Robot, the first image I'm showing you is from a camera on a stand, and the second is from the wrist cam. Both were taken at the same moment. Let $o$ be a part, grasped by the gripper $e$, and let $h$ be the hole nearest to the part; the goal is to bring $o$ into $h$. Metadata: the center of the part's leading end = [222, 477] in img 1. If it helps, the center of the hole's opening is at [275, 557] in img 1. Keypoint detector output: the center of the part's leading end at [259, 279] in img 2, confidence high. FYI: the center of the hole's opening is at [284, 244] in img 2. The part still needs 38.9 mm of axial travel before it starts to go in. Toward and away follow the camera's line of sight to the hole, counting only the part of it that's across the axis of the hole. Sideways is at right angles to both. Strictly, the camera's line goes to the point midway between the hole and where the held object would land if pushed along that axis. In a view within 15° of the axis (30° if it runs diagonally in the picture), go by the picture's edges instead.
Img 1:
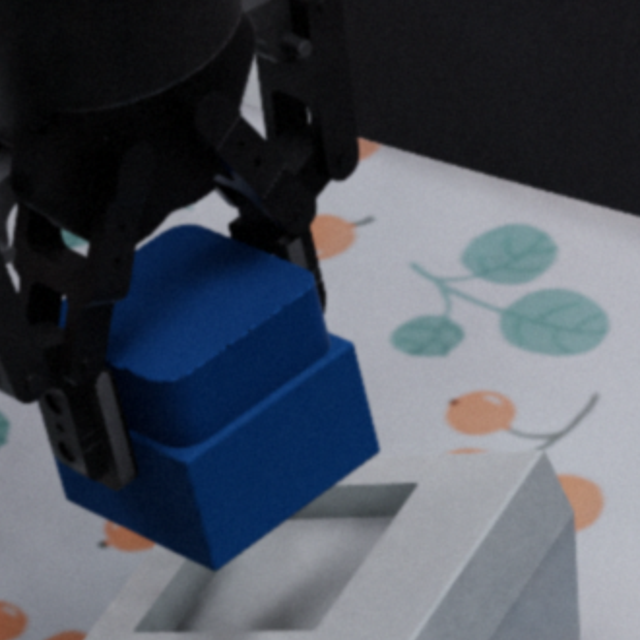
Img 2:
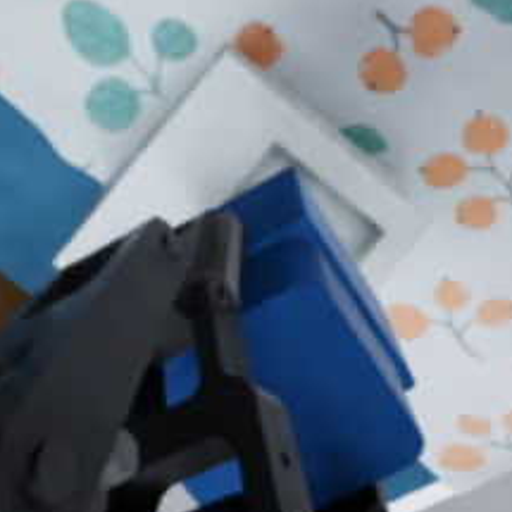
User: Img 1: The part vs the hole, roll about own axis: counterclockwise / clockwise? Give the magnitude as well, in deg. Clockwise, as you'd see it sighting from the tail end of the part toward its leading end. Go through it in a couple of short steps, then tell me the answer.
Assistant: Across its leading end, its midline runs from [138, 537] to [305, 417]
Matched to the hole, that would run from [166, 545] to [277, 410]
So it's rolled about 18° clockwise
So: 18° clockwise

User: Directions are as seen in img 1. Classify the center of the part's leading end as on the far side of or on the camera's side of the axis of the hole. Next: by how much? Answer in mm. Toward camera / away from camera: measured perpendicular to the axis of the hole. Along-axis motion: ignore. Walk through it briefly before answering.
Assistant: Img 1: leading end at [222, 477], hole at [275, 557]
Img 2: leading end at [259, 279], hole at [284, 244]
Let g be the gap along the axis, d the offset away from img 1's camera, and s the offset to the right in img 1
s ≈ -2.6 mm
In img 1 it looks 26.1 mm out along the axis: 0.87 g + 0.49 d = 26.1
In img 2 it looks -13.4 mm across the axis (right is positive): 0.92 d - 0.4 s = -13.4
Solving: g = 38.8 mm, d = -15.7 mm
So: 15.7 mm to the camera's side

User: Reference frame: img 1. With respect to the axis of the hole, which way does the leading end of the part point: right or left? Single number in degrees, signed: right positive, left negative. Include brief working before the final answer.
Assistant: Leading end at [222, 477]
50 mm back along its center line: [182, 327]
If it were straight, that would be at [147, 331]
The difference has a component of 32.9 px right
At about 3.73 px/mm, that's 32.9 / 3.73 = 8.8 mm
Its tail end leans asin(8.8 / 50) = 10° that way, so its leading end points left
So: -10

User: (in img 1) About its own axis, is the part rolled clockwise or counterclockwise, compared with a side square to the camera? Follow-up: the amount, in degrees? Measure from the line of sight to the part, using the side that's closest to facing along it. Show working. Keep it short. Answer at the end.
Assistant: Across its leading end, its midline runs from [138, 537] to [305, 417]
Square to the camera, that would run from [111, 507] to [334, 446]
So it's rolled about 34° counterclockwise
So: 34° counterclockwise

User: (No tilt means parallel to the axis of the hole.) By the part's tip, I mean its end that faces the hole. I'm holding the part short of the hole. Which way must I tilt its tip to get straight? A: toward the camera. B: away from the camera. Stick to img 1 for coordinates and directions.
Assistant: A

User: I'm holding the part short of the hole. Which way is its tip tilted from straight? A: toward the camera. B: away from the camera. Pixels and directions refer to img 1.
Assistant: B
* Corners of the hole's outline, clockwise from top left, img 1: [238, 488], [419, 482], [314, 630], [131, 632]
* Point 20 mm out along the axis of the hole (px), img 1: [246, 501]
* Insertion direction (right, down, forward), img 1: [0.42, 0.80, 0.43]
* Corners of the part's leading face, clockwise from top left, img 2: [135, 252], [291, 163], [382, 305], [231, 381]
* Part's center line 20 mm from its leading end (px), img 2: [262, 316]
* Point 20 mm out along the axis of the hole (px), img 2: [293, 261]
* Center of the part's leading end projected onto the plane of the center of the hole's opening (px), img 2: [247, 242]
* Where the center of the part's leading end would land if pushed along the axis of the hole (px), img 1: [280, 587]
